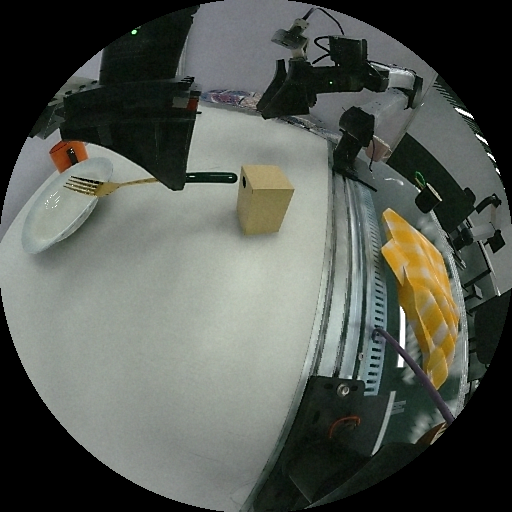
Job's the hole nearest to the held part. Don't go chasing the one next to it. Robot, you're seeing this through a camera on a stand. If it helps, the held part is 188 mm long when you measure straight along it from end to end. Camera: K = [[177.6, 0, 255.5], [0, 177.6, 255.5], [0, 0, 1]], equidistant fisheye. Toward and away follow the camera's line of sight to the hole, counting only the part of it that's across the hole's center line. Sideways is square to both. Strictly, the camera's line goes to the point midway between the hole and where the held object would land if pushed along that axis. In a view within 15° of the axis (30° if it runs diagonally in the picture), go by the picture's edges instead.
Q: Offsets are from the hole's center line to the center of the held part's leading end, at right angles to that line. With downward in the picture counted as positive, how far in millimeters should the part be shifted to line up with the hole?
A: +5 mm

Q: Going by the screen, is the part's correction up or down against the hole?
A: The correction is down on the screen.

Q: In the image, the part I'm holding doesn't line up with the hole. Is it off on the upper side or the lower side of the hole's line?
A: upper

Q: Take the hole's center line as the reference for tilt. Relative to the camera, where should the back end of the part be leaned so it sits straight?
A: Away from the camera

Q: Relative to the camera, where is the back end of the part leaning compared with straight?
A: Toward the camera

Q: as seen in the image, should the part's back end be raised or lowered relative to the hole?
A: it should be lowered.

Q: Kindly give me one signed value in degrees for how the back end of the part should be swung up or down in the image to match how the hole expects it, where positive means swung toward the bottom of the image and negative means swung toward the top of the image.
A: +5°

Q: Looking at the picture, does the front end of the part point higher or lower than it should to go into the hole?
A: lower
